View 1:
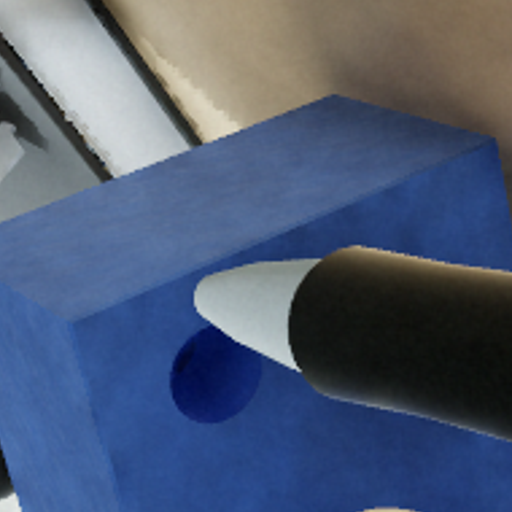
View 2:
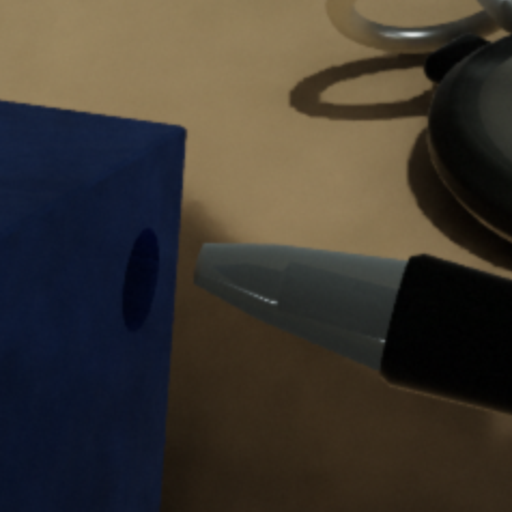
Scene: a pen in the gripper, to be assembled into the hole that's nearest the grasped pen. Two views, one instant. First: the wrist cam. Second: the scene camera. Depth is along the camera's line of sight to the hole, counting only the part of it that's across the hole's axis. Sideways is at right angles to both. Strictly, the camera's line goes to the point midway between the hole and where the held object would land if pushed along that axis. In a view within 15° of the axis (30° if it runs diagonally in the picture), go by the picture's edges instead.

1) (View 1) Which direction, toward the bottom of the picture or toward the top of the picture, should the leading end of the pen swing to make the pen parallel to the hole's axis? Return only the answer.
up

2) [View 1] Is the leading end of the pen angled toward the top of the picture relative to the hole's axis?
no

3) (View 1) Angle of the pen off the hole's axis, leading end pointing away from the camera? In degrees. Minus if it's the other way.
-1

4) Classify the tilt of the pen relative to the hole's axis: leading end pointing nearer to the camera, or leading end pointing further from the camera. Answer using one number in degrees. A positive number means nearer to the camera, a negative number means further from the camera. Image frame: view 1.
1

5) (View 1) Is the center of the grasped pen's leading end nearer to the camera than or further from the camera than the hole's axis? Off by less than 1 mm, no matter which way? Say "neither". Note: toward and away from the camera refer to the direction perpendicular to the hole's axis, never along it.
nearer

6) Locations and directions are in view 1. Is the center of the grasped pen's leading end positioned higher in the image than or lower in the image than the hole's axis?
higher

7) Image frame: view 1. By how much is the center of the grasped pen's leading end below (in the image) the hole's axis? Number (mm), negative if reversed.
-5.4
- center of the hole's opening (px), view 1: (217, 373)
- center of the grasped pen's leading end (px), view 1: (212, 296)
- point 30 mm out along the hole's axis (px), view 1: (423, 489)
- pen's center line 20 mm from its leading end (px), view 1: (369, 326)
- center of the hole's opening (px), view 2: (141, 280)
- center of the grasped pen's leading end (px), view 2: (199, 263)
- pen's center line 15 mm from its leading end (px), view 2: (371, 309)
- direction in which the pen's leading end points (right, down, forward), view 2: [-0.94, -0.24, 0.24]
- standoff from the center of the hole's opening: 2.5 mm
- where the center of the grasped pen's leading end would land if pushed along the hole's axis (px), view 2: (171, 258)
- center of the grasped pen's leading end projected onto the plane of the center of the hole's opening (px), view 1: (197, 289)
